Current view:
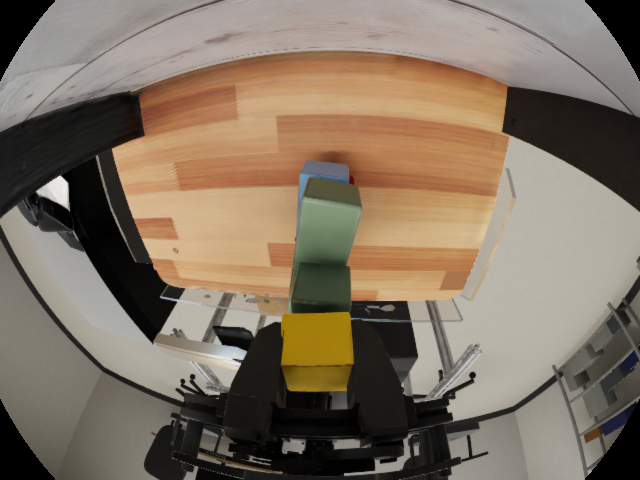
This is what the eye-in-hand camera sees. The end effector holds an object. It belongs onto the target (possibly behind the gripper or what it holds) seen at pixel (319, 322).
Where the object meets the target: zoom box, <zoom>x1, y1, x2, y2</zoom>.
<zoom>250, 250, 400, 400</zoom>
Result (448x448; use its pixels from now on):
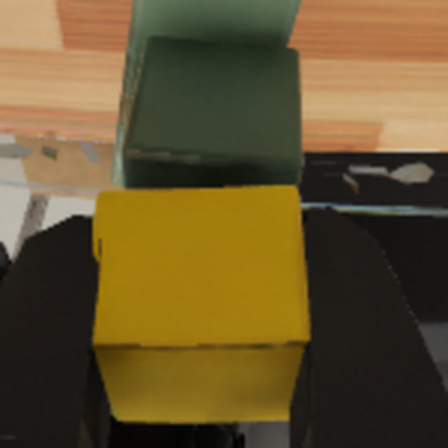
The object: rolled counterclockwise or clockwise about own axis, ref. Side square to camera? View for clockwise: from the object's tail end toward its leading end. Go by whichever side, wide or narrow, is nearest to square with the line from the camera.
counterclockwise
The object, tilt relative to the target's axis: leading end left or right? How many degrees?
left, 4°
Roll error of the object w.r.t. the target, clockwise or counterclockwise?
counterclockwise
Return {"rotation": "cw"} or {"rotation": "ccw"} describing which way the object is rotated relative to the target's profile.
{"rotation": "ccw"}
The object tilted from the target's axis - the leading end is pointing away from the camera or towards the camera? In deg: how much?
0°
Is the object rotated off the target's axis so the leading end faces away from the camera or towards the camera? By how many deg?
0°
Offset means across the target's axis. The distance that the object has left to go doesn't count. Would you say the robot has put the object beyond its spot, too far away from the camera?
No
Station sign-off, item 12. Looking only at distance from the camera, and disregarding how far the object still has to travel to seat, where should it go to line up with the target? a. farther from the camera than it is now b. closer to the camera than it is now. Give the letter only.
a
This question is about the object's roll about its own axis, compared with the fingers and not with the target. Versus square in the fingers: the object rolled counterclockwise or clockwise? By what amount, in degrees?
counterclockwise, 4°
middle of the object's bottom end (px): (203, 241)
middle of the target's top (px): (207, 216)
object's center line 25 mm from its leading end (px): (200, 383)
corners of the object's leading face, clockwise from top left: (95, 187), (299, 181), (295, 283), (125, 287)
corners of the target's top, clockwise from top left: (119, 149), (304, 166), (282, 269), (126, 255)
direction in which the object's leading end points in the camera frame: [0.01, -0.57, 0.82]
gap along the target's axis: 6.5 mm
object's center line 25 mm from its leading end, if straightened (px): (188, 382)
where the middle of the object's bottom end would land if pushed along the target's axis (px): (207, 209)
